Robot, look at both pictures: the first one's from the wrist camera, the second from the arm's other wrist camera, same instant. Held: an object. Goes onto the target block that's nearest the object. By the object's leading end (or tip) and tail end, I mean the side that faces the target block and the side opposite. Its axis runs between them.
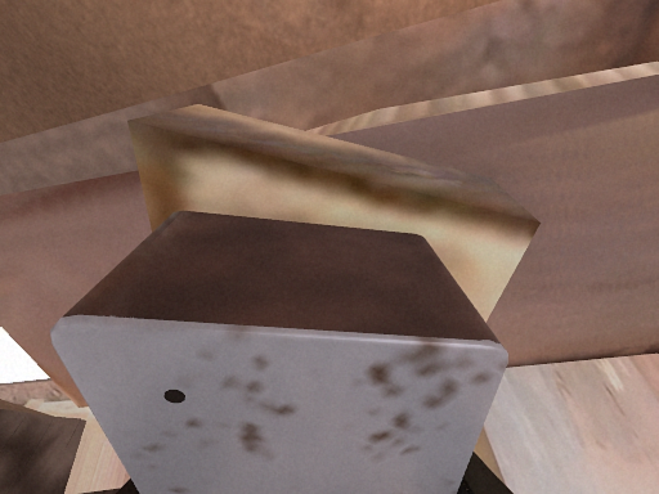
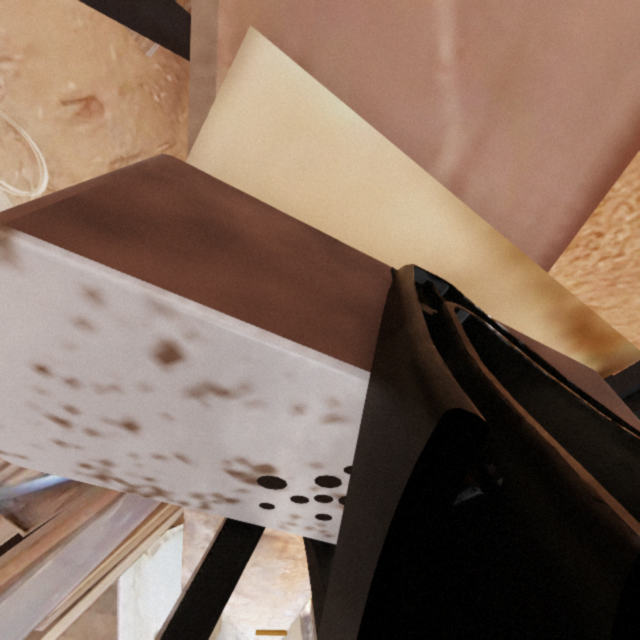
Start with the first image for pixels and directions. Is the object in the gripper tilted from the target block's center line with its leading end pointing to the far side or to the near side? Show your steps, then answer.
If it were straight, the object would be seen about 58° from end-on
It's seen about 54° from end-on
Its tail end leans 58 - 54 = 4° to the near side, so its leading end points to the far side
Answer: far side
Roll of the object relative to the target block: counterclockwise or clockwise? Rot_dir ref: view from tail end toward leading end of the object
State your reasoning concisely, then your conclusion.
Across its leading end, its midline runs from (213, 398) to (402, 391)
Matched to the target block, that would run from (212, 391) to (400, 398)
So it's rolled about 7° counterclockwise
Answer: counterclockwise
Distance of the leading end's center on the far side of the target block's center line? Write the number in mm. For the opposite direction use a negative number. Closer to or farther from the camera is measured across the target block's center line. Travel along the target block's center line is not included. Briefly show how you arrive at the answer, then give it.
The first image: leading end at (309, 394), target block at (313, 360)
The second image: leading end at (349, 358), target block at (360, 345)
Let g be the gap along the axis, d the offset away from the first image's camera, and s the offset to the right in the first image
s ≈ 0.3 mm
In the first image it looks 10.6 mm out along the axis: 0.79 g + 0.61 d = 10.6
In the second image it looks 3.6 mm out along the axis: 0.58 g - 0.55 d + 0.6 s = 3.6
Solving: g = 10.0 mm, d = 4.4 mm
Answer: 4.4
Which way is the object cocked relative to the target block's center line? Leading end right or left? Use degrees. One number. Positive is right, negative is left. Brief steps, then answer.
Leading end at (309, 394)
20 mm back along its center line: (308, 461)
If it were straight, that would be at (299, 463)
The difference has a component of 8.7 px right
At about 3.71 px/mm, that's 8.7 / 3.71 = 2.3 mm
Its tail end leans asin(2.3 / 20) = 7° that way, so its leading end points left
Answer: -7
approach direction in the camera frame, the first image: [0.08, -0.52, 0.85]
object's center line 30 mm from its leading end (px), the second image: (350, 462)
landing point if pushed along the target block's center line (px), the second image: (349, 339)
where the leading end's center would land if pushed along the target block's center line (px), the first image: (313, 368)
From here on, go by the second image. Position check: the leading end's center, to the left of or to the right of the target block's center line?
left
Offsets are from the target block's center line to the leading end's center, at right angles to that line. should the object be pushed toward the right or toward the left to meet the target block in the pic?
toward the right
